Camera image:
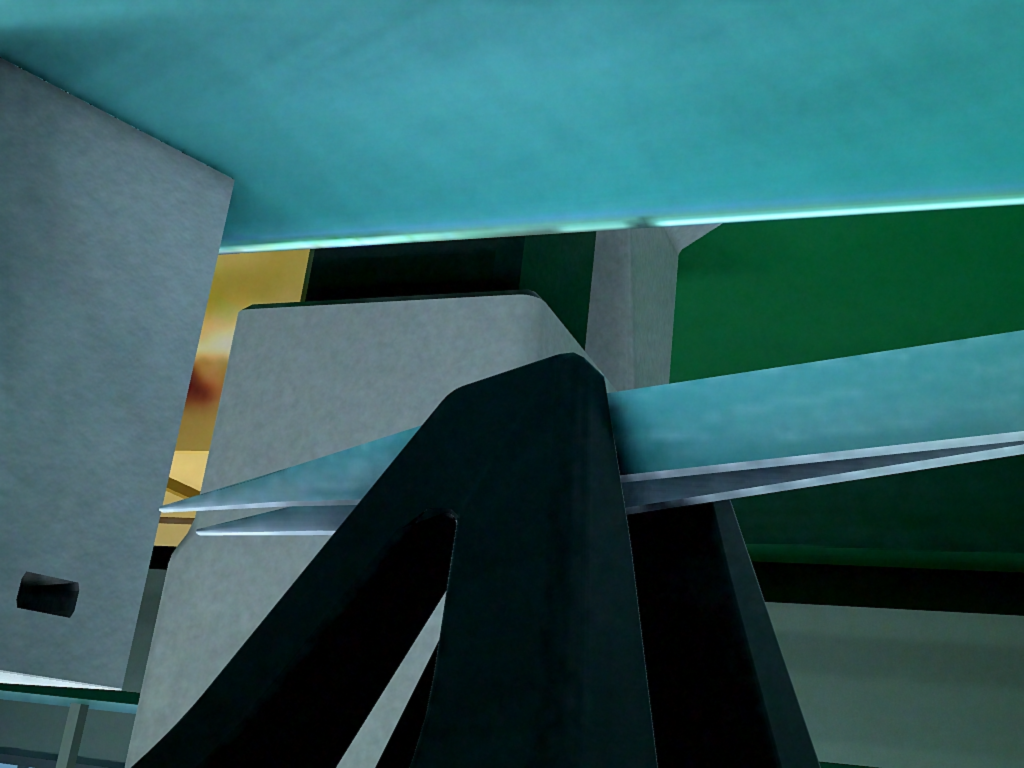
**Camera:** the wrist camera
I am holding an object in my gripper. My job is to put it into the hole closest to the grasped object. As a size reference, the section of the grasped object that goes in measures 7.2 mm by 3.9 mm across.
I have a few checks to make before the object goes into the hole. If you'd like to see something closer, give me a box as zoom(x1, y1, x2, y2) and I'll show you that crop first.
zoom(0, 238, 530, 768)
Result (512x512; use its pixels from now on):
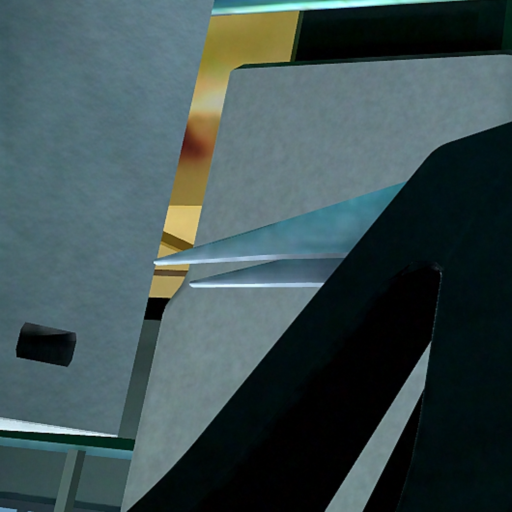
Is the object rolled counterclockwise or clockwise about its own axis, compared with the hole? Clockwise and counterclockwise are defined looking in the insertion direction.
Clockwise
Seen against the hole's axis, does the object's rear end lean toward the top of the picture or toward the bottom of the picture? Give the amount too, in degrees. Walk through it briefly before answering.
Leading end at (174, 273)
20 mm back along its center line: (276, 257)
If it were straight, that would be at (277, 259)
The difference has a component of 2.5 px toward the top of the picture
At about 9.7 px/mm, that's 2.5 / 9.7 = 0.3 mm
Its rear end leans asin(0.3 / 20) = 1° that way, so its leading end points toward the bottom of the picture
Answer: Up, 1 degree
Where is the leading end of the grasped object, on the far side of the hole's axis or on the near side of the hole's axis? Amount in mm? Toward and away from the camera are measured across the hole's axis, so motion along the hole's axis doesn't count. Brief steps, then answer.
Leading end at (174, 273), hole at (46, 344)
Gap along the axis ≈ 34.1 mm
Pushed straight in, it lands at (41, 290)
Its miss has a component of 2.8 px to the near side
Scale that way ≈ 7.23 px/mm
Offset = 2.8 / 7.23 = 0.4 mm
Answer: Near side, 0.4 mm
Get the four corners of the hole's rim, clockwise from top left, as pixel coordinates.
(22, 321), (78, 333), (70, 367), (13, 356)
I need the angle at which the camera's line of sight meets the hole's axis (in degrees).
25 degrees
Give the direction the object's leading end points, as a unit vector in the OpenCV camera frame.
[-0.72, 0.16, 0.67]
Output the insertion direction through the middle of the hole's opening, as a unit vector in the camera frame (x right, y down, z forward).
[-0.73, 0.15, 0.67]
